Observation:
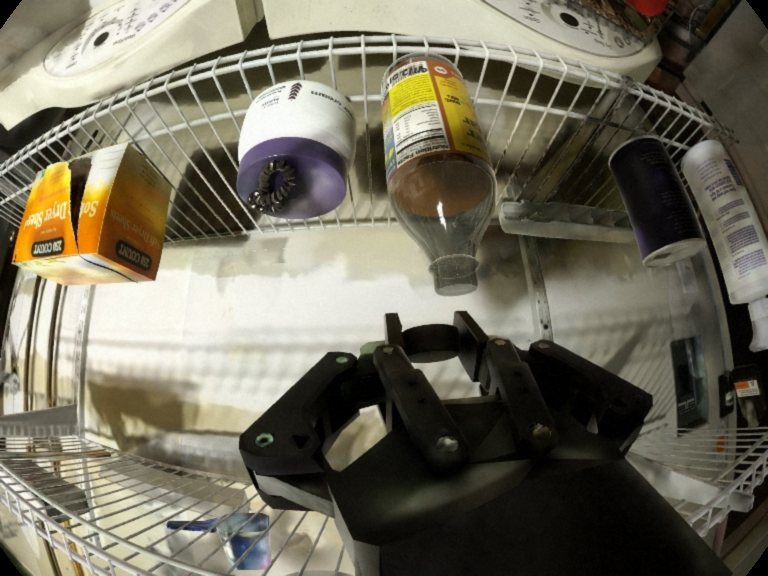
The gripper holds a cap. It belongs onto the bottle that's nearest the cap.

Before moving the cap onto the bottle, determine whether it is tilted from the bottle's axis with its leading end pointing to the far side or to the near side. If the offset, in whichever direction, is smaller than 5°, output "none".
far side
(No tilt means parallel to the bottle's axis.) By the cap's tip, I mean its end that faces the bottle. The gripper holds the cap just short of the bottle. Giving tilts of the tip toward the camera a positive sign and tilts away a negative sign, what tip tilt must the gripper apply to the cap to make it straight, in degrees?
+7°
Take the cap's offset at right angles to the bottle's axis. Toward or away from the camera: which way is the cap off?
Toward the camera
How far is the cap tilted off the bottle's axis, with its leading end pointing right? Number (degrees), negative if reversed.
-2
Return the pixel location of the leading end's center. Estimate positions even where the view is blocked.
(429, 333)
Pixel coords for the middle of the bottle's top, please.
(456, 290)
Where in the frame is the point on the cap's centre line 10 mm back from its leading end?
(431, 352)
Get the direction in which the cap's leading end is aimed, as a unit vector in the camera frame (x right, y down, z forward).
[-0.05, -0.90, 0.43]
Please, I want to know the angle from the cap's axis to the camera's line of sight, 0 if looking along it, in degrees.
74°
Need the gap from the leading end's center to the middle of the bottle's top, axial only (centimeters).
2.4 cm
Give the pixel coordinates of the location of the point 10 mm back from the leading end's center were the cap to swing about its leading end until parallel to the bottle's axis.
(430, 352)
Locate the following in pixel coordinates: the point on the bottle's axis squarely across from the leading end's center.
(460, 333)
